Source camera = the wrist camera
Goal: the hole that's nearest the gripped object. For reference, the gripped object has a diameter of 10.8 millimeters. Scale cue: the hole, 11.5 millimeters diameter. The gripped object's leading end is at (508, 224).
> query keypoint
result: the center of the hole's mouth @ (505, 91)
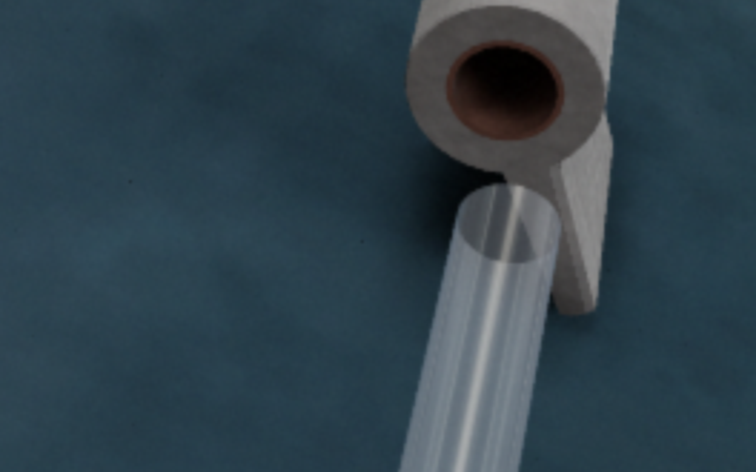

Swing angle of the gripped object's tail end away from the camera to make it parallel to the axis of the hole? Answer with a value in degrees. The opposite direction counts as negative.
-5

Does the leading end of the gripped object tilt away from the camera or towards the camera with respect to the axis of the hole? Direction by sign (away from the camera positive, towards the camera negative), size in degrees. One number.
-5

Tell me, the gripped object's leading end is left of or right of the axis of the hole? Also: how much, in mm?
Right, 2.7 mm

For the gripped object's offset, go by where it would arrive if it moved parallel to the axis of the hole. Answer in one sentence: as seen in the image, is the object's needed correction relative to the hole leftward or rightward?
Its needed correction is leftward.

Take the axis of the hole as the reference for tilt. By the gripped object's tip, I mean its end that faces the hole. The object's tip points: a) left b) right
b

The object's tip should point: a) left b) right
a

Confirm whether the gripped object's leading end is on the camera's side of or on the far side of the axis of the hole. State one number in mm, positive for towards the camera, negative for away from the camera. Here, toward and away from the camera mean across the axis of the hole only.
-2.9

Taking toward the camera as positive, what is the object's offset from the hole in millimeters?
-2.9 mm

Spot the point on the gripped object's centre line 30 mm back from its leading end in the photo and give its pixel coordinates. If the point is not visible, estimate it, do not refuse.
(466, 432)

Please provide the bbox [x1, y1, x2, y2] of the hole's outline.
[453, 46, 557, 135]

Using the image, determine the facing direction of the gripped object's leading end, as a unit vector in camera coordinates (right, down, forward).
[0.12, -0.68, 0.72]

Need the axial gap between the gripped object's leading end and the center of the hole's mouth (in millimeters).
20.1 mm

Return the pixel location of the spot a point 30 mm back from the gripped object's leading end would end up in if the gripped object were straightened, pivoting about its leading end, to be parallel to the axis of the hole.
(478, 413)

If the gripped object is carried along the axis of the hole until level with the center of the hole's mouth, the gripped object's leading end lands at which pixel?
(525, 117)
